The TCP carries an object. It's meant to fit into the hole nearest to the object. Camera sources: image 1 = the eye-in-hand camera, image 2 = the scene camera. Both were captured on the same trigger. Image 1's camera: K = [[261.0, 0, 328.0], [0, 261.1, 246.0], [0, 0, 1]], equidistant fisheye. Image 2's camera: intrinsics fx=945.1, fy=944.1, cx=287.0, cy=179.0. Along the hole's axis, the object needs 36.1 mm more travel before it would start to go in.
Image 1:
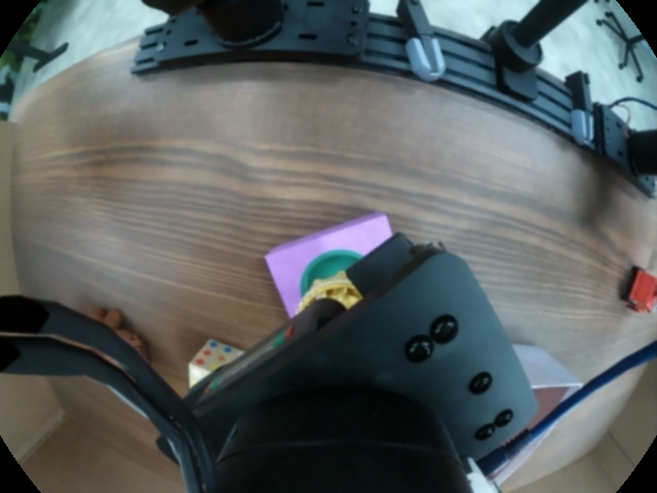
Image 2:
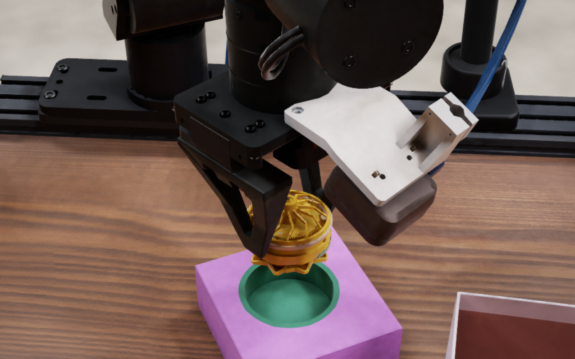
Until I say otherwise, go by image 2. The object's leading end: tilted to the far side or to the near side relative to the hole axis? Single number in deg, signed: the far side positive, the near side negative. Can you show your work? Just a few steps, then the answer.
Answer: If it were straight, the object would be seen about 46° from end-on
It's seen about 49° from end-on
Its rear end leans 49 - 46 = 3° to the far side, so its leading end points to the near side
Final answer: -3
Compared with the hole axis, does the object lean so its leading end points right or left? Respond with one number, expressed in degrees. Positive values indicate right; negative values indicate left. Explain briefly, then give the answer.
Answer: Leading end at (288,247)
30 mm back along its center line: (288,208)
If it were straight, that would be at (288,210)
The difference has a component of 0.5 px left
At about 1.75 px/mm, that's 0.5 / 1.75 = 0.3 mm
Its rear end leans asin(0.3 / 30) = 1° that way, so its leading end points right
Final answer: 1
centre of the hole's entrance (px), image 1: (340,289)
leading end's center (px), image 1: (340,309)
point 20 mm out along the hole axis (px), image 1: (341,299)
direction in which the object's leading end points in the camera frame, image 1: [0.03, -0.13, 0.99]
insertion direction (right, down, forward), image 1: [0.03, -0.19, 0.98]
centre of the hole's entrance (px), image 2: (289,289)
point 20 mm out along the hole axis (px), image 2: (289,266)
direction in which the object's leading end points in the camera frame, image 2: [0.00, 0.80, 0.60]
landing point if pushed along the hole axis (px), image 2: (288,290)
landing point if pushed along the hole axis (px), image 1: (339,290)
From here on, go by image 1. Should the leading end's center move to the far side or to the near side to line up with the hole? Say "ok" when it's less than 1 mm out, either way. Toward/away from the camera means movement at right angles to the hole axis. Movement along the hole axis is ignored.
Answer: ok
